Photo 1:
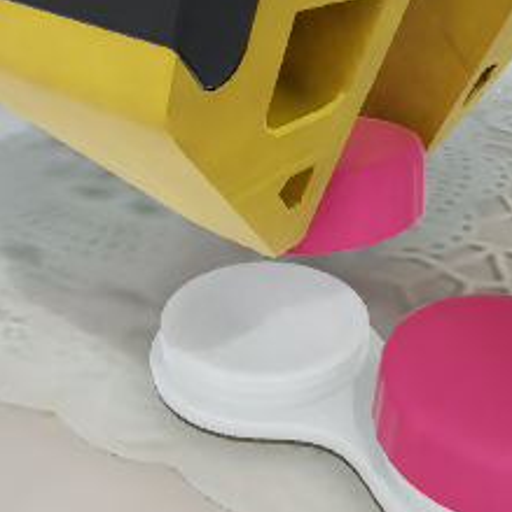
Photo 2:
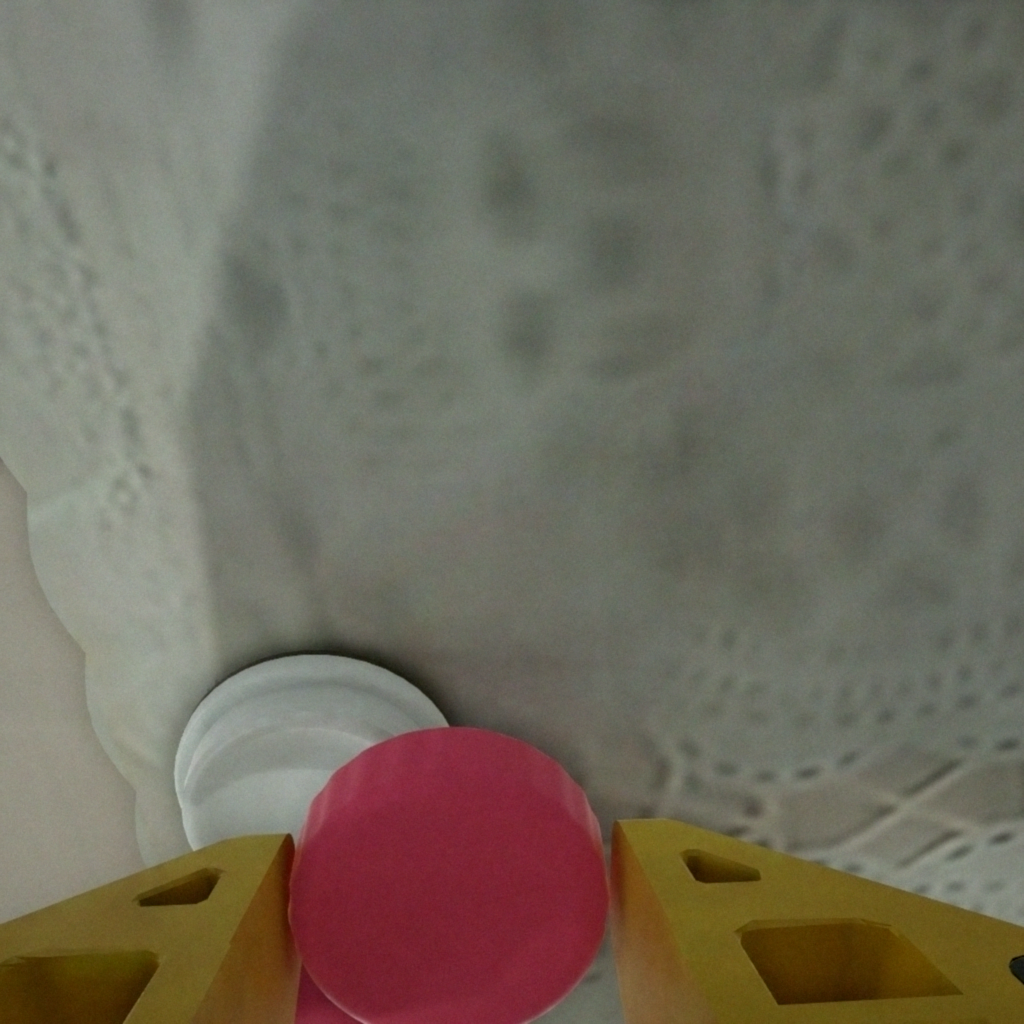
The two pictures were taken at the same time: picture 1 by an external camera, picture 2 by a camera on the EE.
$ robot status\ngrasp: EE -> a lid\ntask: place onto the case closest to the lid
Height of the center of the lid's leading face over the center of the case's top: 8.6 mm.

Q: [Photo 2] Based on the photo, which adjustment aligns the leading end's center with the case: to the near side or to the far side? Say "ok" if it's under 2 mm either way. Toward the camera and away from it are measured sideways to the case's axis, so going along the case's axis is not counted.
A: Far side
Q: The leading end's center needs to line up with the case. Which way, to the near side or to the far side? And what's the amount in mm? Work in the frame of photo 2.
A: Far side, 4 mm
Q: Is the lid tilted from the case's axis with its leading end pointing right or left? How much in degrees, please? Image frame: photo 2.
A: Right, 1°
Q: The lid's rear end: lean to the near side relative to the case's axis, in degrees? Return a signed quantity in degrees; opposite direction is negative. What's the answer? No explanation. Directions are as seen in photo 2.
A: 7
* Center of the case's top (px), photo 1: (265, 312)
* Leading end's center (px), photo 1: (318, 207)
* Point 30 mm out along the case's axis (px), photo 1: (259, 60)
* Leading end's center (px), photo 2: (450, 859)
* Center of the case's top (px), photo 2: (312, 819)
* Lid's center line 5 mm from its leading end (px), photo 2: (450, 894)
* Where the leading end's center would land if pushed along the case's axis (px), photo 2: (450, 798)
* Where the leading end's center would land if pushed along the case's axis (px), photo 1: (316, 263)
